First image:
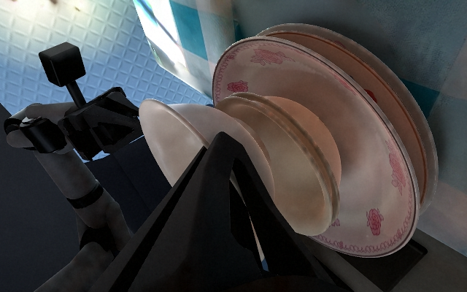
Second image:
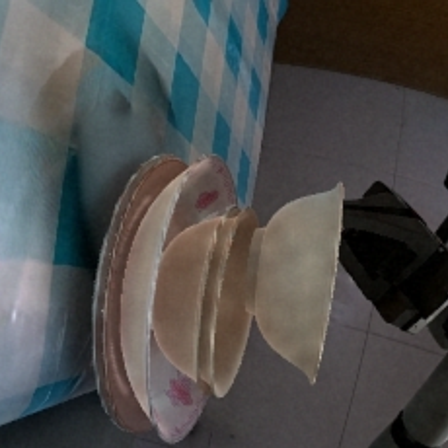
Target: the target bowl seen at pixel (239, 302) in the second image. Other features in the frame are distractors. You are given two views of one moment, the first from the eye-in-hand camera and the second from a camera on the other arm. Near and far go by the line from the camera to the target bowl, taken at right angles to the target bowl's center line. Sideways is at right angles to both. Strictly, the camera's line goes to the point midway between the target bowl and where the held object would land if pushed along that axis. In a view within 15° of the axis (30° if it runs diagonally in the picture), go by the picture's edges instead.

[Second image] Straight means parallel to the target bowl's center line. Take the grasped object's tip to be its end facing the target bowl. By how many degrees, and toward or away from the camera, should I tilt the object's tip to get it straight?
3 degrees, away from the camera.
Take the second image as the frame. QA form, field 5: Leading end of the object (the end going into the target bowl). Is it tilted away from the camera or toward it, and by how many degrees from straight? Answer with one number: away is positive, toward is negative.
-3°
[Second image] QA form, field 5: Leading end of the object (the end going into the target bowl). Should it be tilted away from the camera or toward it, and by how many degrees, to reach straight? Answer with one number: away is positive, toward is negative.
3°
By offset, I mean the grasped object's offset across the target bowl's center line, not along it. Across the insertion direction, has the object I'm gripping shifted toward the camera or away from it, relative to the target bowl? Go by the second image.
It has shifted toward the camera.
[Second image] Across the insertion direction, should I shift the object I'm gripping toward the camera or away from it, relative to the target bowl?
I should shift it away from the camera.
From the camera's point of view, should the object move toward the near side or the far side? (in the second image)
Toward the far side.
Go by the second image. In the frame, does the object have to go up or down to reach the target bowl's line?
It has to go down in the frame.
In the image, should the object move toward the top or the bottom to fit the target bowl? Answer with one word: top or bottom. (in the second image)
bottom
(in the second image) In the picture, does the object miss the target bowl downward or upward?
It misses upward in the picture.
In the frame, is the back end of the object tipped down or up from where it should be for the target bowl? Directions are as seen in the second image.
up
